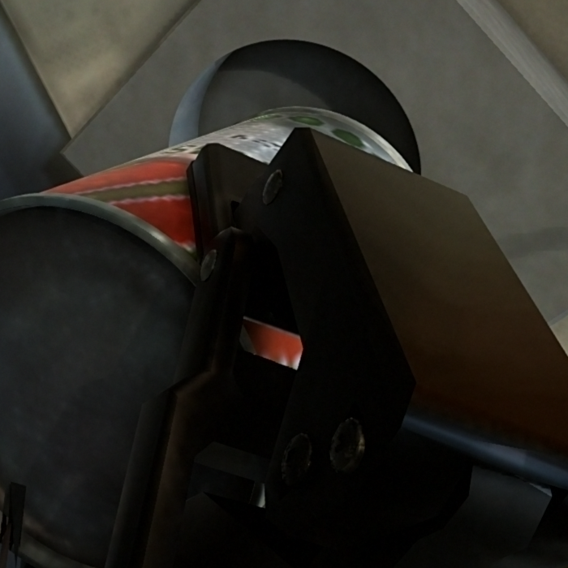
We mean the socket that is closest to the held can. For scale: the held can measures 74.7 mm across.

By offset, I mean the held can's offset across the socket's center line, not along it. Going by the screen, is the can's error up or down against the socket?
The error is down on the screen.
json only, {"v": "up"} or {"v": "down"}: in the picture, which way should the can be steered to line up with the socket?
{"v": "up"}
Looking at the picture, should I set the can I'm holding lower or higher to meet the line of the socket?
higher
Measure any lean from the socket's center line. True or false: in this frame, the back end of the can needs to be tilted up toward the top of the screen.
False
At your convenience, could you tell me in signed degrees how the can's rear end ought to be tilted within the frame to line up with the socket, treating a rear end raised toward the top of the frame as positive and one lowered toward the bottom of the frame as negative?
-7°
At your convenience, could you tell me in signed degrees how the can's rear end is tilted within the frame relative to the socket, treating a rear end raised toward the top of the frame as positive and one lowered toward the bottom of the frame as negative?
+7°
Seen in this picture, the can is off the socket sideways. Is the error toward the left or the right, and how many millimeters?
Toward the right, 10 mm
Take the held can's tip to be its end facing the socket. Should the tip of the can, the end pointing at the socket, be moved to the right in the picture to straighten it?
No
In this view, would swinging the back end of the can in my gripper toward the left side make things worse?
Yes
